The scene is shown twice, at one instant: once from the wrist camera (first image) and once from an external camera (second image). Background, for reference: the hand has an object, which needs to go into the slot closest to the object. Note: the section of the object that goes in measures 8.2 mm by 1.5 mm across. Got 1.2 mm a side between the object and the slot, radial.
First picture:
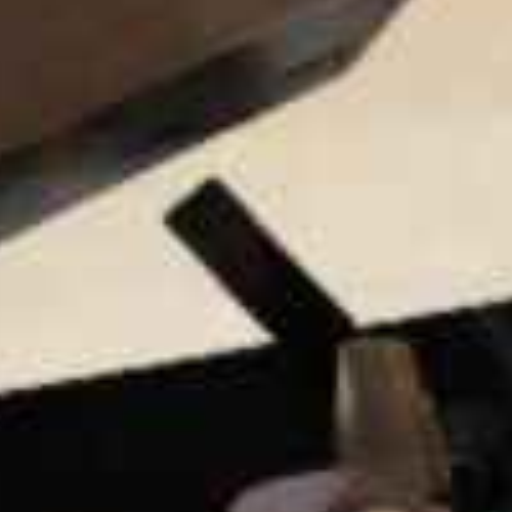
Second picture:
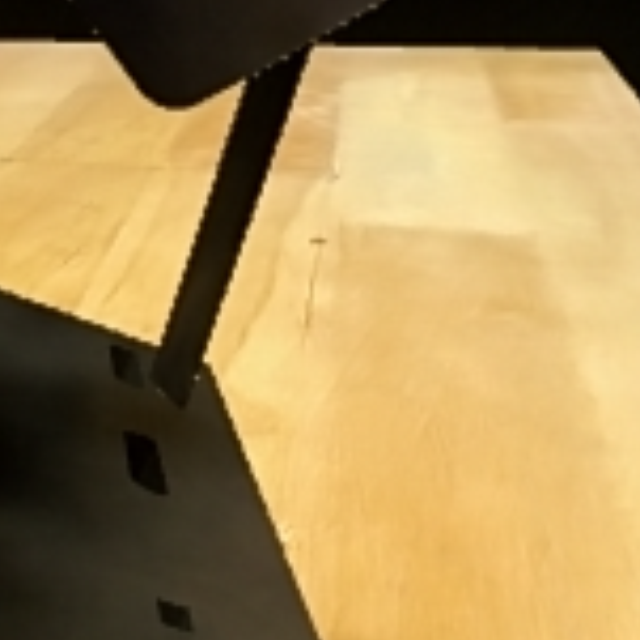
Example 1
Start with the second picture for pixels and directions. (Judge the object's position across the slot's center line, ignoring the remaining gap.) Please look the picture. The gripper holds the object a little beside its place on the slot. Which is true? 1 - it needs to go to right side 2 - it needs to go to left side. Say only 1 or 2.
1

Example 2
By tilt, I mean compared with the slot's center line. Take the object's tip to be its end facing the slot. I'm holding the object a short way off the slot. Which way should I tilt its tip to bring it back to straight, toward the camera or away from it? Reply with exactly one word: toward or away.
away

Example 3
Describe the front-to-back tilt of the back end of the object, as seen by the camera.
Leaning away from the camera

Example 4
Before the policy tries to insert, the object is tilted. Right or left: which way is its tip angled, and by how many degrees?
Right, 9 degrees

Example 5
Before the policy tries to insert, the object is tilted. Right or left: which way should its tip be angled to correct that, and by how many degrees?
Left, 9 degrees

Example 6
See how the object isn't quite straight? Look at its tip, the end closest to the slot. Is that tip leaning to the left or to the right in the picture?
Right
